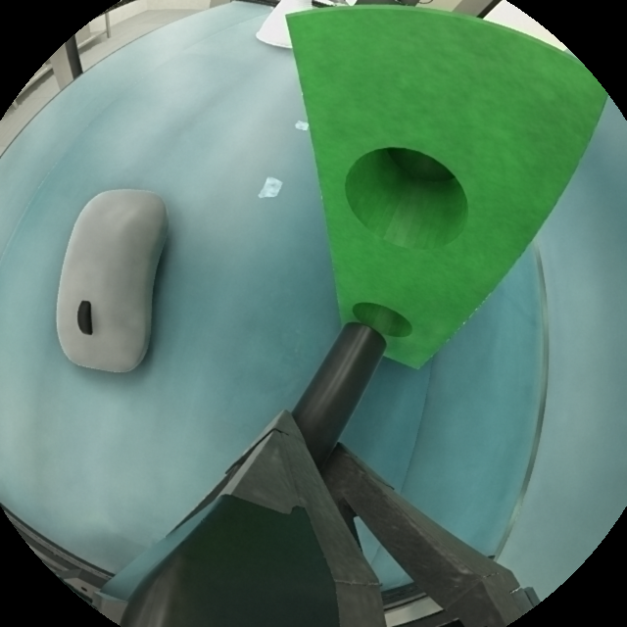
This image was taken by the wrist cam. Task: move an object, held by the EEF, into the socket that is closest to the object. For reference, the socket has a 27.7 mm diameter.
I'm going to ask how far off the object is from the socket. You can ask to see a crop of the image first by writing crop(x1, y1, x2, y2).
crop(250, 270, 460, 480)
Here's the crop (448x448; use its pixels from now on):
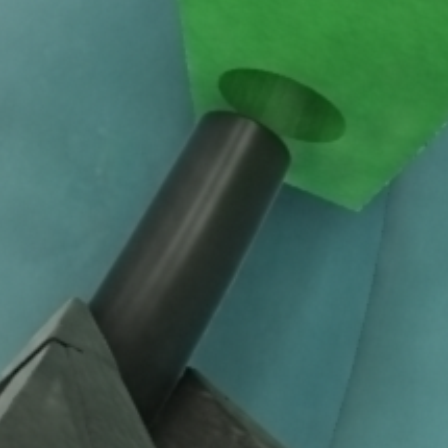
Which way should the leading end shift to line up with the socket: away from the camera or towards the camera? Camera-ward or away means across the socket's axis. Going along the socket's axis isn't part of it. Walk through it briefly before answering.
Leading end at (245, 140), socket at (280, 108)
Gap along the axis ≈ 6.1 mm
Pushed straight in, it lands at (256, 116)
Its miss has a component of 17.1 px away from the camera
Scale that way ≈ 1.86 px/mm
Offset = 17.1 / 1.86 = 9.2 mm
Answer: Towards
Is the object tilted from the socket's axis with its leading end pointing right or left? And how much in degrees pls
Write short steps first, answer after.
Leading end at (245, 140)
30 mm back along its center line: (178, 264)
If it were straight, that would be at (185, 270)
The difference has a component of 8.4 px left
At about 5.07 px/mm, that's 8.4 / 5.07 = 1.7 mm
Its back end leans asin(1.7 / 30) = 3° that way, so its leading end points right
Answer: Right, 3°
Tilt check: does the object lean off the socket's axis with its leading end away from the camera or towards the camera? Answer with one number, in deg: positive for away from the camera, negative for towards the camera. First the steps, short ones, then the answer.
If it were straight, the object would be seen about 71° from end-on
It's seen about 64° from end-on
Its back end leans 71 - 64 = 7° towards the camera, so its leading end points away from the camera
Answer: 7
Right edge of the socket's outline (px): (343, 135)
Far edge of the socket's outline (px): (270, 130)
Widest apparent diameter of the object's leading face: 102 px
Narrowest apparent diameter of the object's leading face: 46 px
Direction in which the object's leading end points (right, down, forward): [0.50, -0.76, 0.42]
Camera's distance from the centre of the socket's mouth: 10.9 cm
